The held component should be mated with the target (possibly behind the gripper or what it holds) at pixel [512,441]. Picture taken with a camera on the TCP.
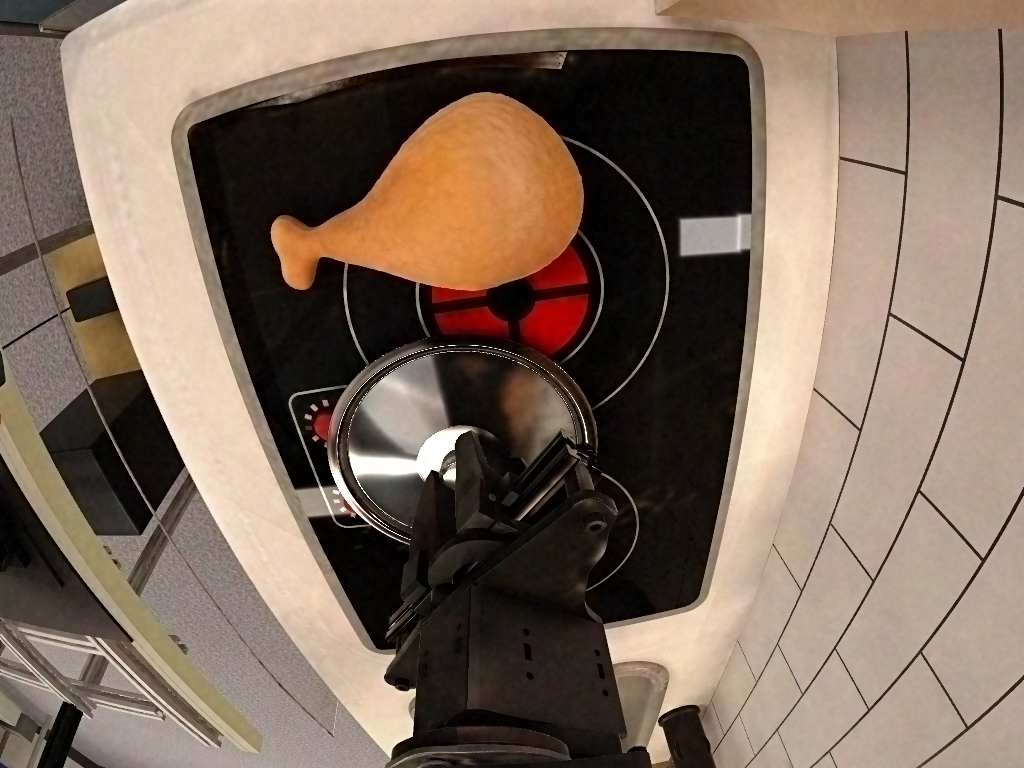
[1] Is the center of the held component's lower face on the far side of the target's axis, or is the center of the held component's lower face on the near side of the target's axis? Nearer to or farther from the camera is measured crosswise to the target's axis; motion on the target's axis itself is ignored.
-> Far side
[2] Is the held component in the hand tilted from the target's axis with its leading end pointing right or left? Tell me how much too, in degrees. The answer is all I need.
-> 1° left
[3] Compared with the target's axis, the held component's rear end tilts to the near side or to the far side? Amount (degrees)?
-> 1° to the far side
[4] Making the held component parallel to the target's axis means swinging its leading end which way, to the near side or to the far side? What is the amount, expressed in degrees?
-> 1° to the far side
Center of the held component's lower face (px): (462, 455)
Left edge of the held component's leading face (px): (347, 463)
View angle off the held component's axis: 37°
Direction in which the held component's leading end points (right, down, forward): [-0.10, -0.48, 0.87]
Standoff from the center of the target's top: 4 mm
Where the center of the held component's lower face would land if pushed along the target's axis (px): (462, 448)
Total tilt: 1°
